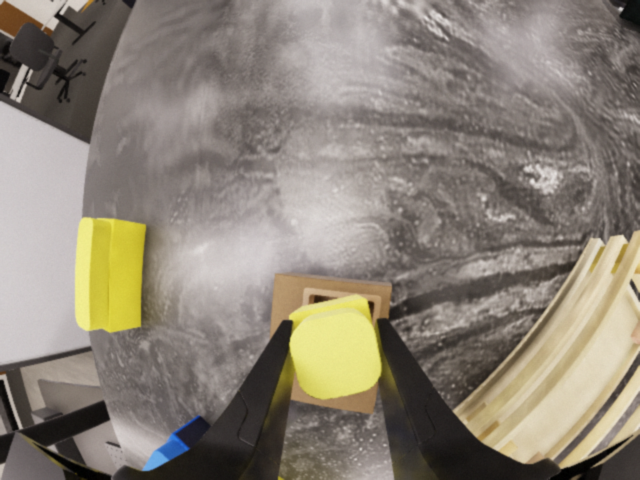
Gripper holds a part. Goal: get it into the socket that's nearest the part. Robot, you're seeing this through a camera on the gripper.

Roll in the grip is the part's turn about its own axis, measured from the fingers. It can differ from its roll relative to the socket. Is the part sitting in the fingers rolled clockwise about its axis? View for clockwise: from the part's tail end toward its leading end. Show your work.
Across its leading end, its midline runs from (306, 335) to (365, 322)
Square in the fingers, that would run from (305, 329) to (365, 328)
So it's rolled about 11° counterclockwise
Answer: No
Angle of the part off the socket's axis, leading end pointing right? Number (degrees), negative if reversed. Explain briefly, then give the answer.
Leading end at (335, 329)
50 mm back along its center line: (336, 352)
If it were straight, that would be at (310, 360)
The difference has a component of 24.6 px right
At about 2.78 px/mm, that's 24.6 / 2.78 = 8.8 mm
Its tail end leans asin(8.8 / 50) = 10° that way, so its leading end points left
Answer: -10
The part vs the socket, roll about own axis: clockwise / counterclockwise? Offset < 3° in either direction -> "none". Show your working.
Across its leading end, its midline runs from (306, 335) to (365, 322)
Matched to the socket, that would run from (305, 325) to (365, 332)
So it's rolled about 19° counterclockwise
Answer: Counterclockwise
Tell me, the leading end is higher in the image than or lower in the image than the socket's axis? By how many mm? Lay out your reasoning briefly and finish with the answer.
Leading end at (335, 329), socket at (338, 330)
Gap along the axis ≈ 6.4 mm
Pushed straight in, it lands at (337, 326)
Its miss has a component of 3.4 px up in the image
Scale that way ≈ 1.74 px/mm
Offset = 3.4 / 1.74 = 2.0 mm
Answer: Higher, 2.0 mm
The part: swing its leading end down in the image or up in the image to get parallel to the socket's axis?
Up
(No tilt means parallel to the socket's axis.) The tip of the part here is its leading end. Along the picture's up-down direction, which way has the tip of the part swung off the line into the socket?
Downward
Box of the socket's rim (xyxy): [303, 293, 374, 364]
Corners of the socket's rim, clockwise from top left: (309, 293), (374, 301), (366, 364), (303, 355)
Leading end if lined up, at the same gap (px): (335, 332)
